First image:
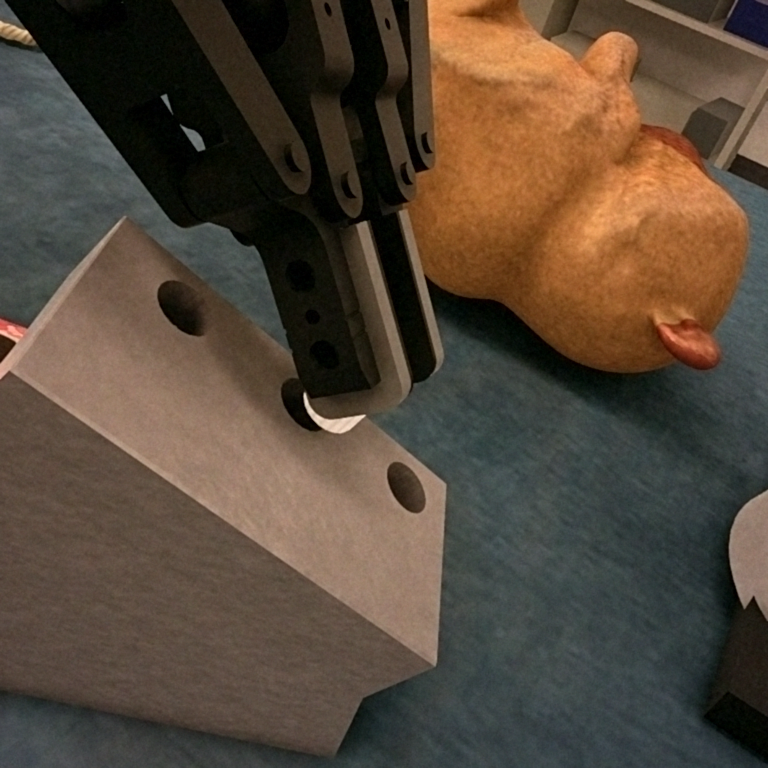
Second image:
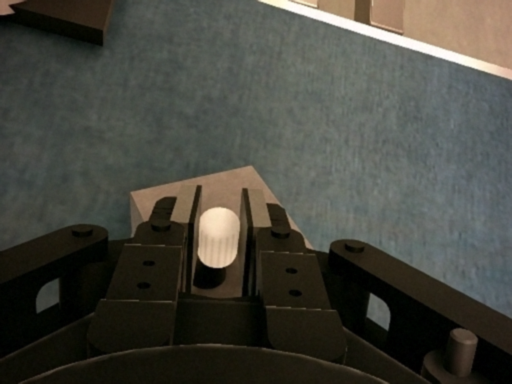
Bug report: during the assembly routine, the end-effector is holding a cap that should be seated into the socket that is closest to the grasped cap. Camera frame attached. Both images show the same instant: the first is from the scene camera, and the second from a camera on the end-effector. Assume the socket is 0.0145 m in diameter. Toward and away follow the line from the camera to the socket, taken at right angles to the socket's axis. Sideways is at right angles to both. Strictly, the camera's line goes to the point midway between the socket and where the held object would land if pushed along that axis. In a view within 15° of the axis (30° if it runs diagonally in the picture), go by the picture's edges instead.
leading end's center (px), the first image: [324, 411]
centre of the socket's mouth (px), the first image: [304, 404]
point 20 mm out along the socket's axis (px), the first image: [364, 361]
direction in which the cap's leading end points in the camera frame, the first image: [-0.64, 0.59, 0.49]
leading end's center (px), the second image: [216, 253]
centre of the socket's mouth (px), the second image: [205, 272]
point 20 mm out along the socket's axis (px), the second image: [208, 232]
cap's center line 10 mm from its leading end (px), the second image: [218, 236]
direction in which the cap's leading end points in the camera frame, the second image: [-0.10, 0.67, 0.73]
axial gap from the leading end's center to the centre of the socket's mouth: 6 mm
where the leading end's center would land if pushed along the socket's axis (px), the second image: [215, 264]
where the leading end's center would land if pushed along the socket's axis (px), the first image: [307, 423]
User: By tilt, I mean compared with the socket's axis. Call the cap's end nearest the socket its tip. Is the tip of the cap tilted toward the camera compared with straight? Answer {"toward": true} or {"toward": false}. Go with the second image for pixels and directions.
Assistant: {"toward": false}
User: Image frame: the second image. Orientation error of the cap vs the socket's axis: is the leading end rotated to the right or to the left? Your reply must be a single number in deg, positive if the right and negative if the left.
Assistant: 0
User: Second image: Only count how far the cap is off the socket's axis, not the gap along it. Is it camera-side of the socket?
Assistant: No.
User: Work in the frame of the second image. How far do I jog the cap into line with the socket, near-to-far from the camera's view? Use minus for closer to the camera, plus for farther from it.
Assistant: -4 mm
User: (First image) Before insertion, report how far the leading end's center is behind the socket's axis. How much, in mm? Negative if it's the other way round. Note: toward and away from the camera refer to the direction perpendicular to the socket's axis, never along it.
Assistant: -3
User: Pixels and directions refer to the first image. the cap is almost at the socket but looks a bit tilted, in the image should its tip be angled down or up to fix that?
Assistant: its tip should be angled up.
